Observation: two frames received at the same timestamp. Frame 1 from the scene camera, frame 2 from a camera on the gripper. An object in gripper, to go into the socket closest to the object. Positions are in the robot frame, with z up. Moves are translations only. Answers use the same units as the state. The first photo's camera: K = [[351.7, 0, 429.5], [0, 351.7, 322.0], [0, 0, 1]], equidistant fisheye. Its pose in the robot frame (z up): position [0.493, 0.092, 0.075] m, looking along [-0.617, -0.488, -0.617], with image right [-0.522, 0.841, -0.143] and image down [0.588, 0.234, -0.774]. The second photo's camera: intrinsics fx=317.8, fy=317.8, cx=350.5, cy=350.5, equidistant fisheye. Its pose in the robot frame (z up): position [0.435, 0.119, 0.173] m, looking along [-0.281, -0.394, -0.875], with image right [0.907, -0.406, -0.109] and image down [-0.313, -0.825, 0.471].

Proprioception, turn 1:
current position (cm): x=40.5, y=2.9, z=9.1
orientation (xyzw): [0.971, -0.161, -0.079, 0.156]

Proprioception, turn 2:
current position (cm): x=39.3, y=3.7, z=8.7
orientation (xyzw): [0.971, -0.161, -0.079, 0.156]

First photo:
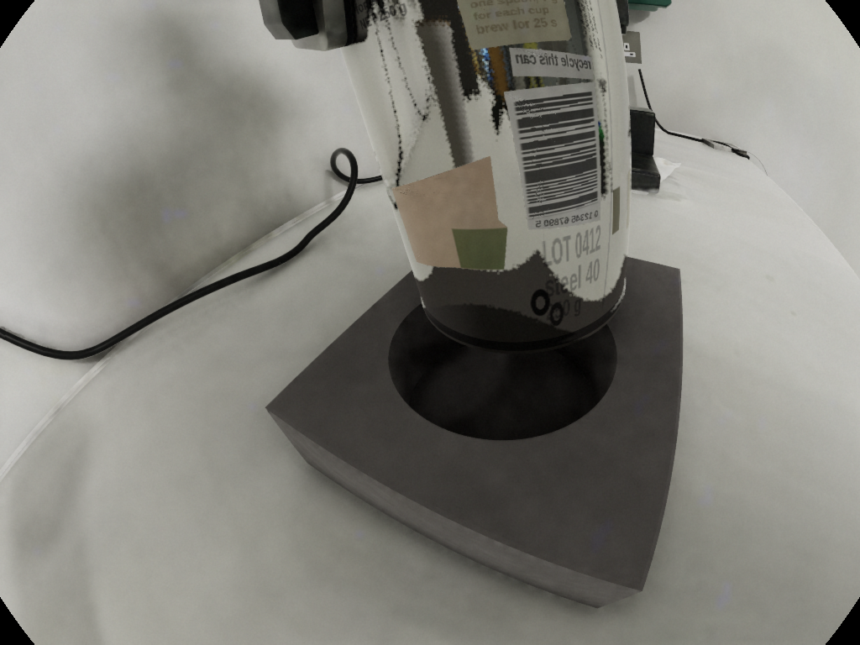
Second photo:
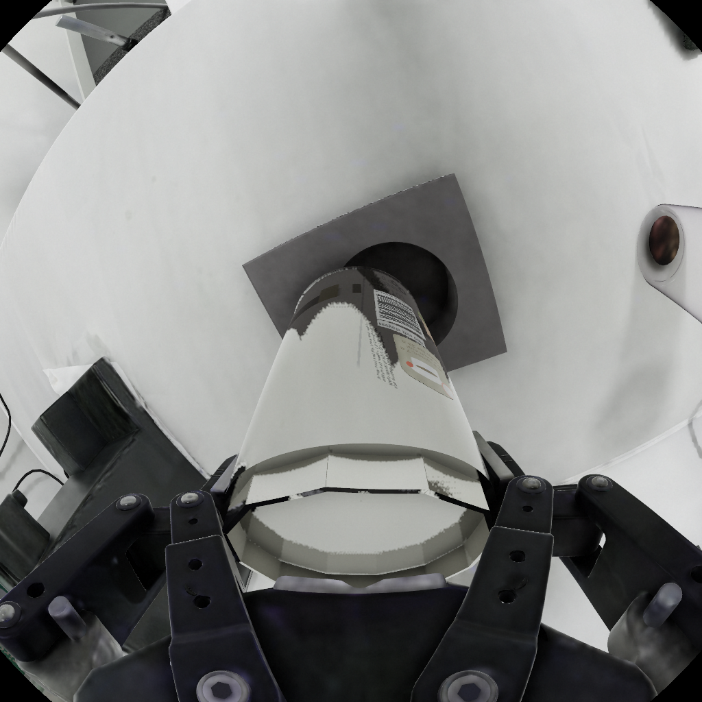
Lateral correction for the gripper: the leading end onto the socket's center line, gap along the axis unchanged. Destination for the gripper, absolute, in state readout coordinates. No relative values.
x=41.7, y=3.9, z=8.7
